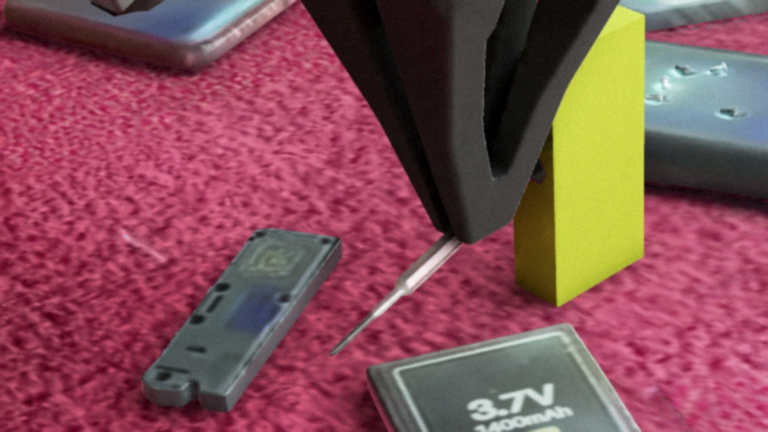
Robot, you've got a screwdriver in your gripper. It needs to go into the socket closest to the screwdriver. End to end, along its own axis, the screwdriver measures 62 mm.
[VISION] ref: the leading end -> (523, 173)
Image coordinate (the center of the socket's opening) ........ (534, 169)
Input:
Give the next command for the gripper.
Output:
Tilt the screwdriver's back end 13° up in the image and 5° closer to the camera, pivoting on its leading end. Then guide it straight in.
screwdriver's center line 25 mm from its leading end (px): (449, 244)
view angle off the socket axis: 53°
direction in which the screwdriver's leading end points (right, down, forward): [0.66, -0.60, 0.45]
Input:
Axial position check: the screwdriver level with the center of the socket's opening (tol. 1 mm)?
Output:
no
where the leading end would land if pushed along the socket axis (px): (534, 168)
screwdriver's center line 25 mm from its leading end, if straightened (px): (439, 218)
